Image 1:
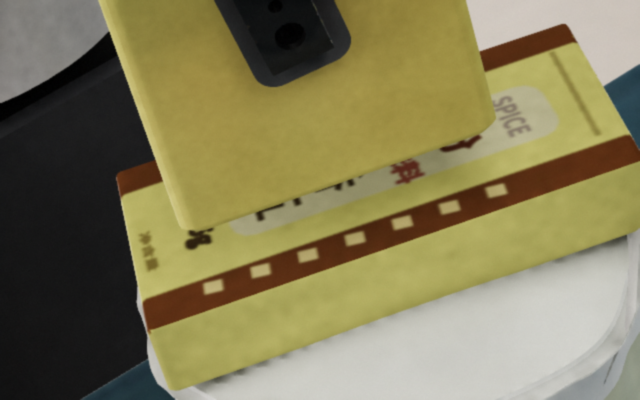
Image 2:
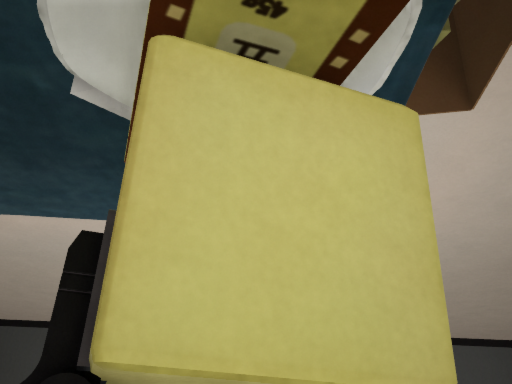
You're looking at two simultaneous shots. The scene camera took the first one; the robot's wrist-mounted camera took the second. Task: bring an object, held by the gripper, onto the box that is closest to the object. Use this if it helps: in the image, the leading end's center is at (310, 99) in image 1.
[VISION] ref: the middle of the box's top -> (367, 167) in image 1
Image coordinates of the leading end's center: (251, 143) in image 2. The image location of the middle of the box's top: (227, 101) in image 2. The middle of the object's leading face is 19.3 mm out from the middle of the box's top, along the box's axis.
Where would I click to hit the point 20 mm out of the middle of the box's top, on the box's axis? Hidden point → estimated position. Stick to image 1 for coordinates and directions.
(347, 103)
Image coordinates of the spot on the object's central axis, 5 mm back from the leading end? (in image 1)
(304, 83)
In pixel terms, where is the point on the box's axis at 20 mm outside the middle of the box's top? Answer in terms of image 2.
(222, 152)
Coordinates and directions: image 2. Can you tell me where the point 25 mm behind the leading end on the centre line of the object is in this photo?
(246, 216)
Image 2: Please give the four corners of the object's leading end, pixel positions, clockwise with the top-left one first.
(156, 27), (419, 103), (304, 207), (128, 172)
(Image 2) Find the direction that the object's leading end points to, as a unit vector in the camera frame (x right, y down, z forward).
[0.05, -0.89, 0.45]
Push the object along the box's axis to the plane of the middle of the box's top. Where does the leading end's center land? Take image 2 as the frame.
(254, 93)
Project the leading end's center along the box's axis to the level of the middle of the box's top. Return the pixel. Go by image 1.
(329, 161)
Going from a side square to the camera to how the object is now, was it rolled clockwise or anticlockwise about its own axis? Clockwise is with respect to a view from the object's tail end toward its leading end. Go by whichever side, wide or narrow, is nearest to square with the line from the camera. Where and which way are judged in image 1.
Anticlockwise
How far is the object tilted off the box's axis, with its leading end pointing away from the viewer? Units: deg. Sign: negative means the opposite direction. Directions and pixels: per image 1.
+0.3
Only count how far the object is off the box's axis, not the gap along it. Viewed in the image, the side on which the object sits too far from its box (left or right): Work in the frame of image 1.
Left
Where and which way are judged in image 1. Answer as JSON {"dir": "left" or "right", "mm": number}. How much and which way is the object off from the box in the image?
{"dir": "left", "mm": 8}
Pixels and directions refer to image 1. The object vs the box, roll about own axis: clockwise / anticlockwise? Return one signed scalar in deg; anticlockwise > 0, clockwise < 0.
+0.6
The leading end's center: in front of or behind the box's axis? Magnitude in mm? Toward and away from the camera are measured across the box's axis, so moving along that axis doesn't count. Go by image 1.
7 mm behind
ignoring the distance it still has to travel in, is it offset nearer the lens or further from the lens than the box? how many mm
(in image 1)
further from the lens, 7 mm
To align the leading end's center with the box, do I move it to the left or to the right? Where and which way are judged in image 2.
Left
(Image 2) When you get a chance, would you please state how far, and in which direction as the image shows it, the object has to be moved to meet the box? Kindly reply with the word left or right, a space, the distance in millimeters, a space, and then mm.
left 9 mm
